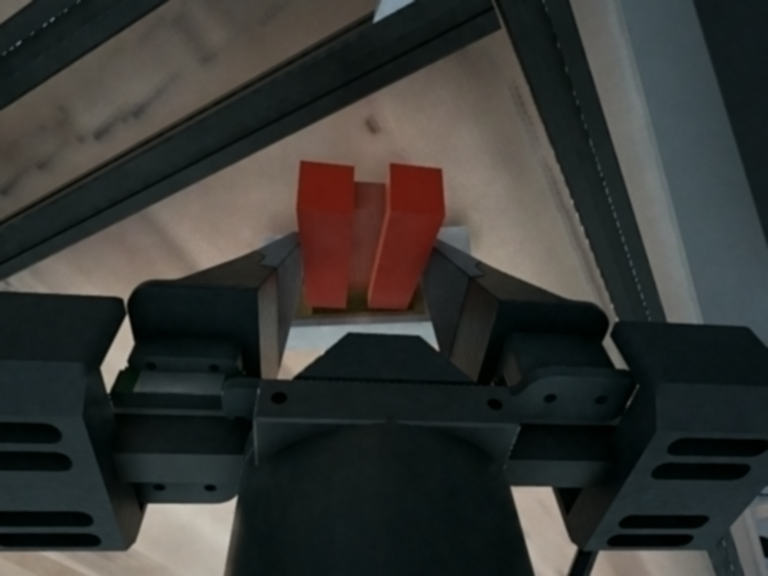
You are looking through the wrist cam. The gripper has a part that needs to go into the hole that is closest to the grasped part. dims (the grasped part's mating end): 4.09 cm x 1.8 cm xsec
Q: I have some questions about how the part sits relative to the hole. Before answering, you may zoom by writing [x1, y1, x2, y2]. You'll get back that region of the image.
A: [260, 190, 460, 390]
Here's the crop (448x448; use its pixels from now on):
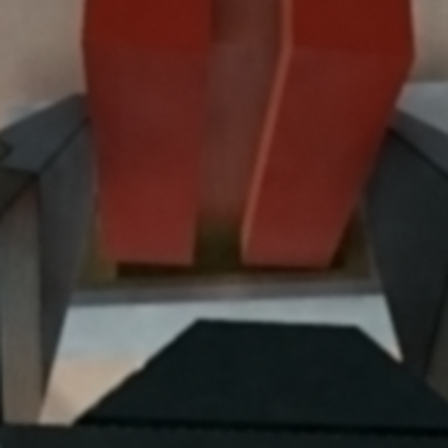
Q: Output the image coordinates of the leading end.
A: [217, 221]
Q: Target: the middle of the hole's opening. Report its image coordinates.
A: [218, 218]
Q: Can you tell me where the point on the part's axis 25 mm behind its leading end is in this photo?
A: [228, 150]
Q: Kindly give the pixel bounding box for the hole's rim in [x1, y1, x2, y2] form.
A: [92, 159, 344, 279]
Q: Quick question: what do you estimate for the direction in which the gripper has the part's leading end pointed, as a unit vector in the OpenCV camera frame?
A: [-0.11, 0.46, 0.88]
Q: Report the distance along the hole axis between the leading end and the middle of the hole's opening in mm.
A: 3.3 mm
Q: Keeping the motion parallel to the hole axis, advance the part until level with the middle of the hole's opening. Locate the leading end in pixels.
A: [219, 229]
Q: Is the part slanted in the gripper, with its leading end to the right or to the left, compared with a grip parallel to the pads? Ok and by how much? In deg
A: 0°
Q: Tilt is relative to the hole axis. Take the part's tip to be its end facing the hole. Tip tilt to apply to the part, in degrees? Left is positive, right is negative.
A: -11°
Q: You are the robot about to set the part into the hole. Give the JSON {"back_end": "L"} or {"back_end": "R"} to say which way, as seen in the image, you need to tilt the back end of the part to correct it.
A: {"back_end": "L"}
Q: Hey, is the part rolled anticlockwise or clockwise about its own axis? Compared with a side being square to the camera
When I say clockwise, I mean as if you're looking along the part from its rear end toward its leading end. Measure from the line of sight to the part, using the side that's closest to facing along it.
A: anticlockwise
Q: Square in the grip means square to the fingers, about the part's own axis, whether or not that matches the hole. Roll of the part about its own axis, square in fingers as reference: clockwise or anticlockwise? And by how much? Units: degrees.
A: 0°
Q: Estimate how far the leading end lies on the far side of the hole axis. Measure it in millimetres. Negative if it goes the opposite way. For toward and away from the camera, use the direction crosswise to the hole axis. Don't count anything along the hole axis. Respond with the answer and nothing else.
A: -2.3
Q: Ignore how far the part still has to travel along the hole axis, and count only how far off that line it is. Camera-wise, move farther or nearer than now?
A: Farther
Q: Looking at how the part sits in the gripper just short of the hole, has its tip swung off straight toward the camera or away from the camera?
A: Its tip has swung 3° away from the camera.
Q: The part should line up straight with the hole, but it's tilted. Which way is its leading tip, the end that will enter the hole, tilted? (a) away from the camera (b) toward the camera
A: a
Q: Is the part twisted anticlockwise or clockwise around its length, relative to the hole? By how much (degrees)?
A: 0°
